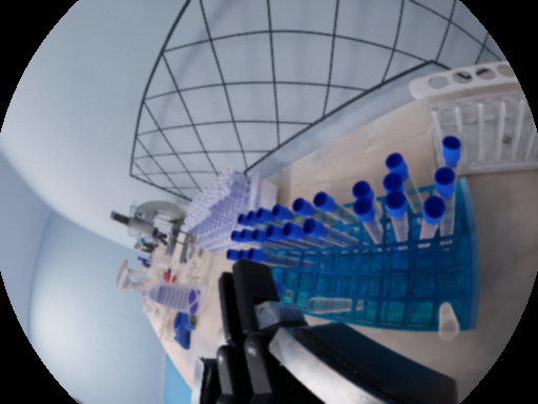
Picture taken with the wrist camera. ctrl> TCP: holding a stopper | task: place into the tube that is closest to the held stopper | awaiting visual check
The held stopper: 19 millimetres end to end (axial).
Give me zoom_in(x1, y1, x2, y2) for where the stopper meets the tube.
zoom_in(250, 240, 360, 350)
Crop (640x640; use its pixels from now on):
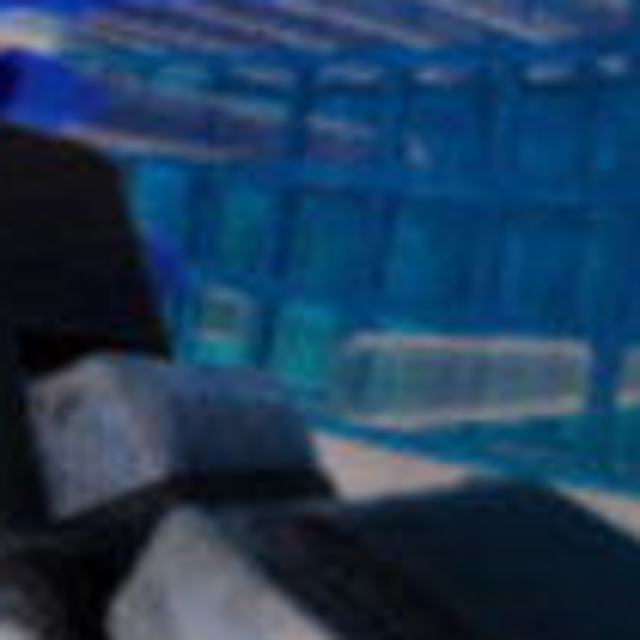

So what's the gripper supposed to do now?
Swing the stopper's back end 12 degrees down in the image and 7 degrees toward the camera, pivoting on its leading end. Shift the stopper 9.4 mm down in the image and 2.5 mm toward the camera. Then guide it straight in.

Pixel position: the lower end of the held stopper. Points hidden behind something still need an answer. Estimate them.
[150, 283]

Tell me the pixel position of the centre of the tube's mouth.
[362, 380]

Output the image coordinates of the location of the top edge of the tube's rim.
[365, 341]

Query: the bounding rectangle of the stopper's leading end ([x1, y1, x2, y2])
[119, 238, 183, 328]

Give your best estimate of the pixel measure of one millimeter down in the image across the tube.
7.9

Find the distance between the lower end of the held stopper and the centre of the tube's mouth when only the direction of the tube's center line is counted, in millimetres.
34.7 mm

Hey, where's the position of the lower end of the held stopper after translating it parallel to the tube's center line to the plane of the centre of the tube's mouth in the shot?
[352, 306]
